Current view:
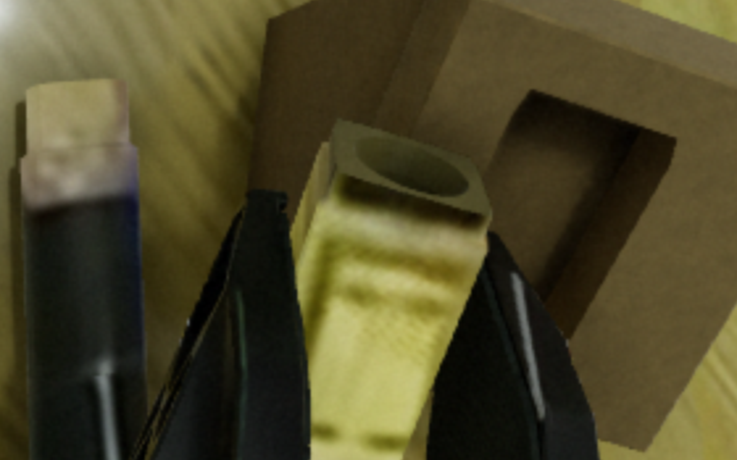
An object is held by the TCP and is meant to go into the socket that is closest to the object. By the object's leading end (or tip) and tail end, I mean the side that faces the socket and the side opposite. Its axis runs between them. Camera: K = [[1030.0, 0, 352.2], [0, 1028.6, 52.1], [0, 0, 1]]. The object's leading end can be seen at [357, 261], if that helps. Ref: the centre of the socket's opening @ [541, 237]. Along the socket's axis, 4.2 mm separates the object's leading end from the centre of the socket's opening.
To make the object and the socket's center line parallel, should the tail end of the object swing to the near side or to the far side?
far side

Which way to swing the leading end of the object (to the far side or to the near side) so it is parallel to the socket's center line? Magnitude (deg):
near side, 5 deg

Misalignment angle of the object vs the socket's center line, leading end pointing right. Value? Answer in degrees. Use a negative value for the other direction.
-2

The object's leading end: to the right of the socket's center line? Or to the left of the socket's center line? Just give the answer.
left

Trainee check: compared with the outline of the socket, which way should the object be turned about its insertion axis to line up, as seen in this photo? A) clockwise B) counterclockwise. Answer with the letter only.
A

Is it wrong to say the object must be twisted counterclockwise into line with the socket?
Yes

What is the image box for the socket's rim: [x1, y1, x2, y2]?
[410, 86, 683, 370]

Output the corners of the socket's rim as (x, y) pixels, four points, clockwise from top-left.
[525, 86], [683, 140], [556, 370], [410, 327]

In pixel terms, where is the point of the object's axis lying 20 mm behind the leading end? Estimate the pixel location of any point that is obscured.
[366, 339]

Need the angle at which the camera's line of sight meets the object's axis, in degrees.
28 deg

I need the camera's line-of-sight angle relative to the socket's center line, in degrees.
35 deg

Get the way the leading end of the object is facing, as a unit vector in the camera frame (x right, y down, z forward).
[-0.05, -0.29, 0.96]

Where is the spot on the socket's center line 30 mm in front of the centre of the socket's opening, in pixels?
[592, 375]

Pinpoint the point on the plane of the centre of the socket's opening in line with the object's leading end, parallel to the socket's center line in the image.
[356, 244]

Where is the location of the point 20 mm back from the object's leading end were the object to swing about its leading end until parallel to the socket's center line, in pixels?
[363, 352]
